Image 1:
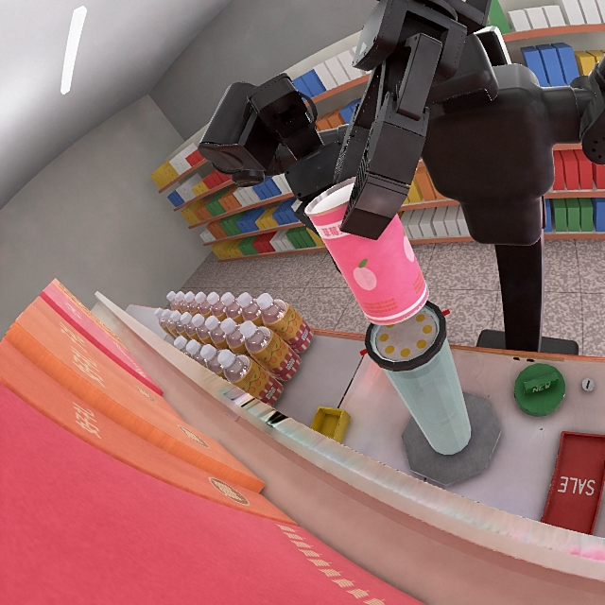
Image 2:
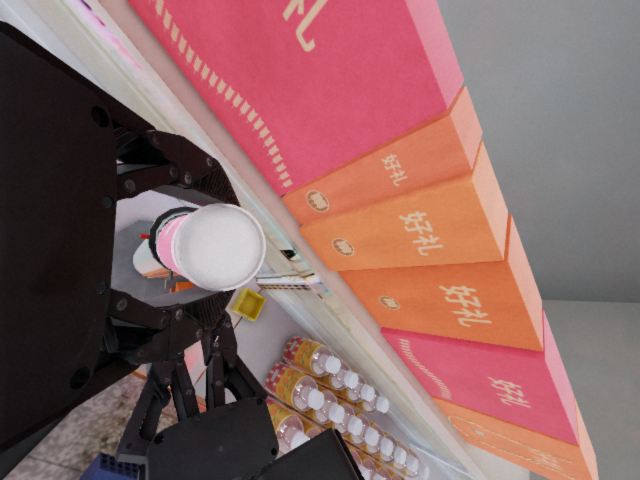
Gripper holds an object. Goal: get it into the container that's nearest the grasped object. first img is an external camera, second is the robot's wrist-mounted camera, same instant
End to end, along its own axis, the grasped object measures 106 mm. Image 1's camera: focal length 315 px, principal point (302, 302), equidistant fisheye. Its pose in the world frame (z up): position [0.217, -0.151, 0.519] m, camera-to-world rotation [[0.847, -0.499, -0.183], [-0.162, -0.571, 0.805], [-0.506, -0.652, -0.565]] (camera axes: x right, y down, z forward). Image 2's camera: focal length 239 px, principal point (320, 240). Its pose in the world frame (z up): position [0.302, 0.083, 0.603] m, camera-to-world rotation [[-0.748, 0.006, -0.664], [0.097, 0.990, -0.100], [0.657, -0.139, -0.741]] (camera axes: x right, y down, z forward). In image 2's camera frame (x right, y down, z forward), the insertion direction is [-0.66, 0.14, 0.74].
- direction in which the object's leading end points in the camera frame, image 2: [-0.64, 0.00, 0.77]
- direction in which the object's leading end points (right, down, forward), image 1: [0.50, 0.74, 0.46]
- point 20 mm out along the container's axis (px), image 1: (397, 316)
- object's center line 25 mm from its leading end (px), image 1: (385, 277)
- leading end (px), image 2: (191, 245)
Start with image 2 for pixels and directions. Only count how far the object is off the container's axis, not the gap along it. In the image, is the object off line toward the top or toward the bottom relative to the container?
Toward the bottom
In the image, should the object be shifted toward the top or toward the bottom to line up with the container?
Toward the top
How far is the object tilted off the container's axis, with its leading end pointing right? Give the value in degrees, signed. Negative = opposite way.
1
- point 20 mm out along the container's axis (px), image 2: (194, 237)
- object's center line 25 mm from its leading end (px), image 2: (197, 245)
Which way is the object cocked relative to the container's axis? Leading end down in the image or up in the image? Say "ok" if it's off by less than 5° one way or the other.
up
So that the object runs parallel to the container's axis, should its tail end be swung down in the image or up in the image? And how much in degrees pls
8° up
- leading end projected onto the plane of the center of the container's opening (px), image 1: (405, 320)
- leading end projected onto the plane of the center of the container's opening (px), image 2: (184, 248)
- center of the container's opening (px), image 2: (190, 239)
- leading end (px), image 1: (395, 300)
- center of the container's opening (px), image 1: (403, 330)
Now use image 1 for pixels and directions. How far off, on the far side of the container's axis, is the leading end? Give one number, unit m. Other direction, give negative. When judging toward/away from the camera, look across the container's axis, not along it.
0.0102
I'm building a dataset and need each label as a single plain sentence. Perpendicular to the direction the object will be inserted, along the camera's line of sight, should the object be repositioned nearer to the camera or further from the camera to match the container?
It should be repositioned nearer to the camera.
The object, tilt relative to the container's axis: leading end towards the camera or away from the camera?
towards
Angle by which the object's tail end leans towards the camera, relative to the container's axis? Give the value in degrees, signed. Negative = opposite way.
-8
